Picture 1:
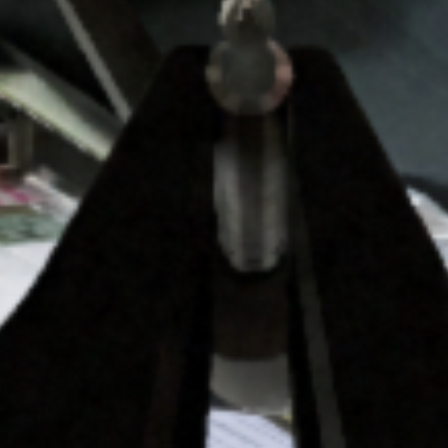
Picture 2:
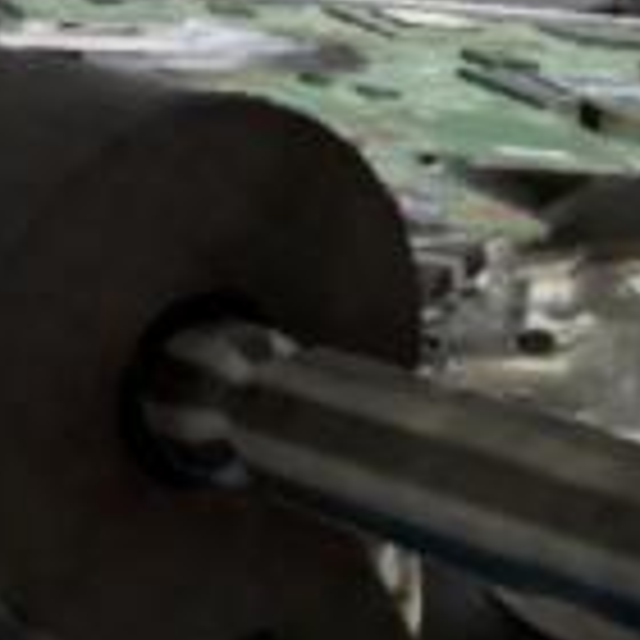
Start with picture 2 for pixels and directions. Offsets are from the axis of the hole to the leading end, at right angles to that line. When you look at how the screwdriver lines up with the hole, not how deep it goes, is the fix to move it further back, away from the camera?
Yes

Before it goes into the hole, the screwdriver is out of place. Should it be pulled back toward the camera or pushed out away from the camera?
Pushed out

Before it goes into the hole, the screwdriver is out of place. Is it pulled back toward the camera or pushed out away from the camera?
Pulled back

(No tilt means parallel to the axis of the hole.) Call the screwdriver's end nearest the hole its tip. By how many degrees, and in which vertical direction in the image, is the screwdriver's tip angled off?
2° down

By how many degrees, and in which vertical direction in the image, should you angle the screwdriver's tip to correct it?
2° up

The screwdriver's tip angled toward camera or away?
away
